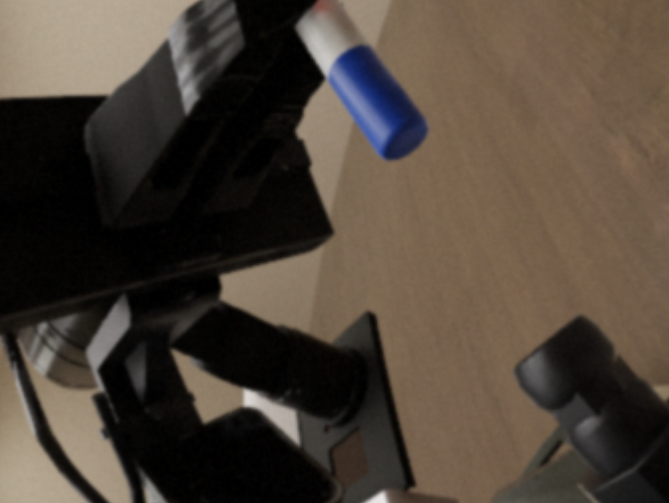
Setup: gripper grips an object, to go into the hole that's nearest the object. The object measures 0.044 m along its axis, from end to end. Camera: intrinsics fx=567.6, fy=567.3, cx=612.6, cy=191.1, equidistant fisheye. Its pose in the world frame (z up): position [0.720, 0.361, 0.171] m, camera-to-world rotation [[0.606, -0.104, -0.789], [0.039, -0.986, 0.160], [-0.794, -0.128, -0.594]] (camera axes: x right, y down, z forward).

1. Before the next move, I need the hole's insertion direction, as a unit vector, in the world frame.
[0.41, -0.74, -0.54]

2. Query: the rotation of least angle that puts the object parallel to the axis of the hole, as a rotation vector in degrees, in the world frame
[0, 1, -1]
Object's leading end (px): (407, 143)
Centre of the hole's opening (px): (547, 341)
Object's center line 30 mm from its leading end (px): (317, 15)
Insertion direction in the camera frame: [0.64, 0.76, -0.12]
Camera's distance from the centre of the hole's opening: 8.0 cm
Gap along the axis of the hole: 34.9 mm
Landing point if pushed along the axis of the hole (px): (556, 334)
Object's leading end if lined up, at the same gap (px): (401, 154)
